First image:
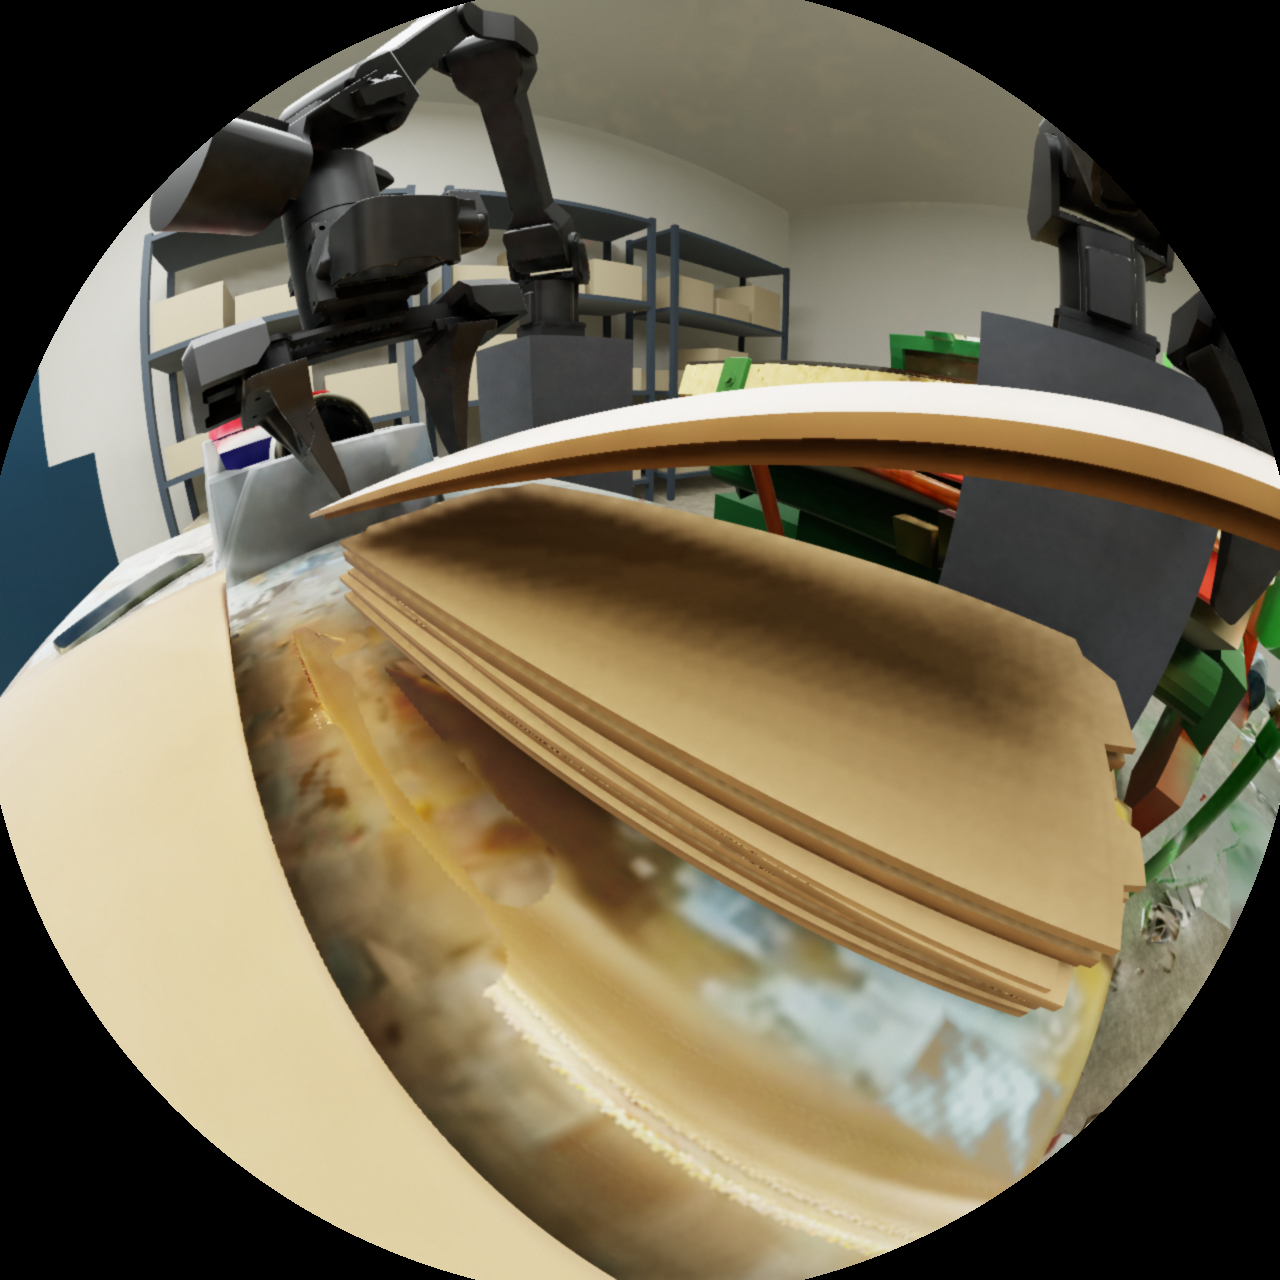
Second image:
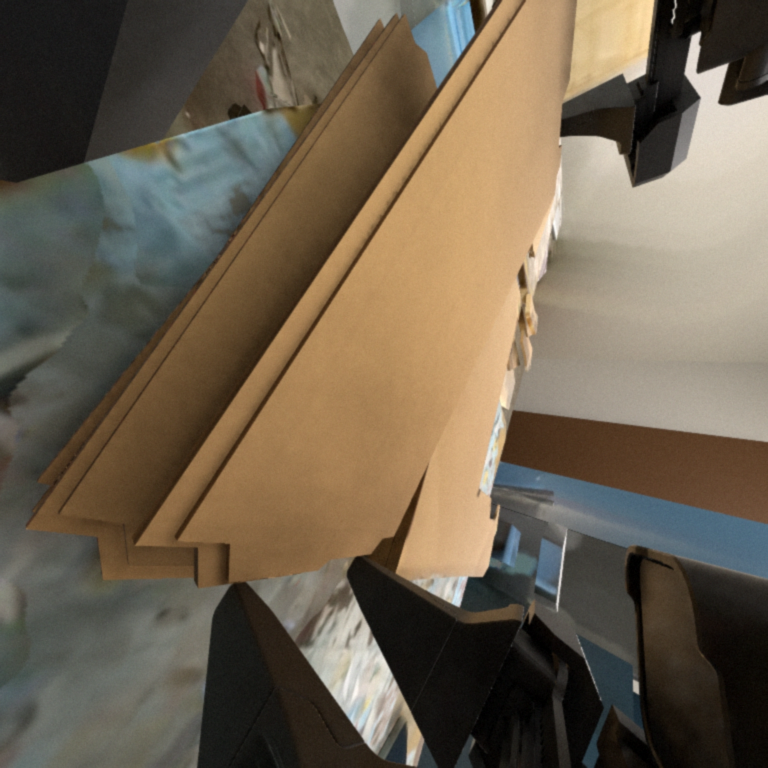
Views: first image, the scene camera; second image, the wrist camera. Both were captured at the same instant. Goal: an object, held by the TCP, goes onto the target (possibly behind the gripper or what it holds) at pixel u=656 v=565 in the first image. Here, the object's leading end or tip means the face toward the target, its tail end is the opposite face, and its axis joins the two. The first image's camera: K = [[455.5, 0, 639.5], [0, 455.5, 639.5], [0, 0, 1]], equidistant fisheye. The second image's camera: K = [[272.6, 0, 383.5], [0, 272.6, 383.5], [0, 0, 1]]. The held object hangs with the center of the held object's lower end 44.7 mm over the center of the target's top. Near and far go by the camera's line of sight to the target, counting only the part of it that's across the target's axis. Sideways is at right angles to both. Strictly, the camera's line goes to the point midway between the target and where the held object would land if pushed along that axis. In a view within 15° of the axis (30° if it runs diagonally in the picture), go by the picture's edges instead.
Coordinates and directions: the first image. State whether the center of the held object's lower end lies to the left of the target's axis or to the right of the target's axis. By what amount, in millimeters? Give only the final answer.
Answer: 0.5 mm left
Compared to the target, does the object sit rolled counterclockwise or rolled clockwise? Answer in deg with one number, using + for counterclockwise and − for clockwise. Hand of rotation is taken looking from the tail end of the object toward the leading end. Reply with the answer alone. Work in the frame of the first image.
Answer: 0
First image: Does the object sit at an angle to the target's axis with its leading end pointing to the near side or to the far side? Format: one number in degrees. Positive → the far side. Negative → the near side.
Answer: -1
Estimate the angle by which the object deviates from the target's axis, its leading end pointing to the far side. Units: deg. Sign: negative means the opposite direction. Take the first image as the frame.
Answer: -1
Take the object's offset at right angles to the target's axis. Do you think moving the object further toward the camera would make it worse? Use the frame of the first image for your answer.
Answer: Yes
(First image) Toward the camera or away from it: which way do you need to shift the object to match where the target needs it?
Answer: Away
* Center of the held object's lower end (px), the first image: [656, 424]
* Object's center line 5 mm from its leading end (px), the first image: [653, 406]
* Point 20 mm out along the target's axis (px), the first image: [657, 504]
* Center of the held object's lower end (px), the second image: [459, 261]
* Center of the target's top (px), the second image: [378, 273]
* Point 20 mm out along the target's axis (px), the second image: [407, 266]
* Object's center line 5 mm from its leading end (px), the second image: [468, 261]
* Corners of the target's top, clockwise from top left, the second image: [412, 1], [470, 196], [342, 562], [16, 571]
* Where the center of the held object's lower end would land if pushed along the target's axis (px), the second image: [387, 276]
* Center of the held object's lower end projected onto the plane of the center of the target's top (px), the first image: [654, 576]
